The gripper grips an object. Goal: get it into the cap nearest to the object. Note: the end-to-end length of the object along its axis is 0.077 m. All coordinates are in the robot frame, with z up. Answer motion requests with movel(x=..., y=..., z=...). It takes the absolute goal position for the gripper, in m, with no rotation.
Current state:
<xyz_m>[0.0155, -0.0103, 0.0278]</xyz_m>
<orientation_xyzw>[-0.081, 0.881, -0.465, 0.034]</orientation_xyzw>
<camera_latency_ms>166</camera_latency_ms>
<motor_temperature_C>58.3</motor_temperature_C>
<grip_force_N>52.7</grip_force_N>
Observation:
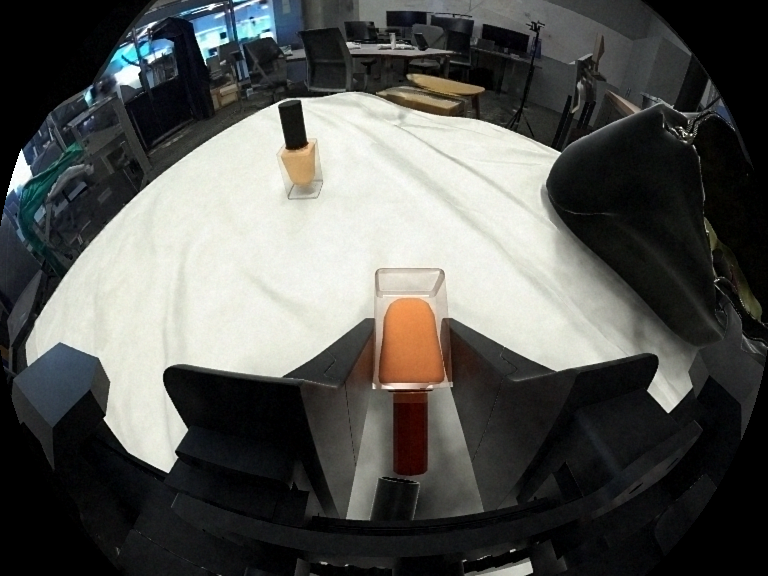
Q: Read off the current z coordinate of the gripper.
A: 0.0278 m
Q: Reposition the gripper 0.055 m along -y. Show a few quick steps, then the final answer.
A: Now at [0.0155, -0.0103, 0.0278]
Move by [0.0000, -0.0550, 0.0000]
x: 0.0155 + 0.0000 = 0.0155
y: -0.0103 - 0.0550 = -0.0653
z: 0.0278 + 0.0000 = 0.0278
=> movel(x=0.0155, y=-0.0653, z=0.0278)
